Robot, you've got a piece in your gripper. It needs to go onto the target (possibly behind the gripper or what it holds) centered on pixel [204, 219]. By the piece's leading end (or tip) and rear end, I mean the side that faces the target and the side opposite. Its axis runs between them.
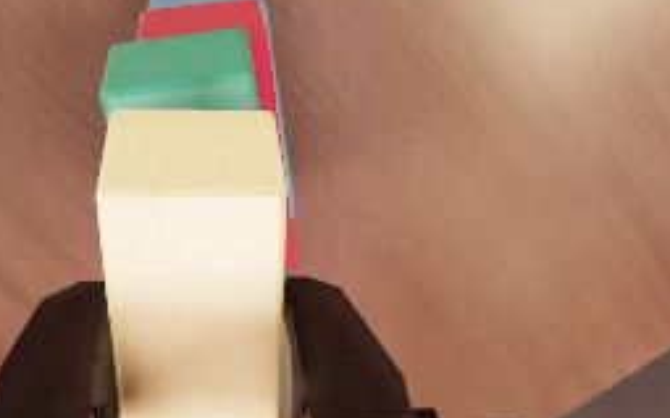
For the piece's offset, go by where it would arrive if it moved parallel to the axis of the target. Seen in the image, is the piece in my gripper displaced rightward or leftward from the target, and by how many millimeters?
Leftward, 1.7 mm
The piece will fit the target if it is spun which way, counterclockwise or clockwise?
counterclockwise
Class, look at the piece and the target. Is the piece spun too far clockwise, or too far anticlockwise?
clockwise
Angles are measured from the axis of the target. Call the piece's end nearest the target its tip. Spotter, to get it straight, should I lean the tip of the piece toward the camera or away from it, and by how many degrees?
Away from the camera, 4°
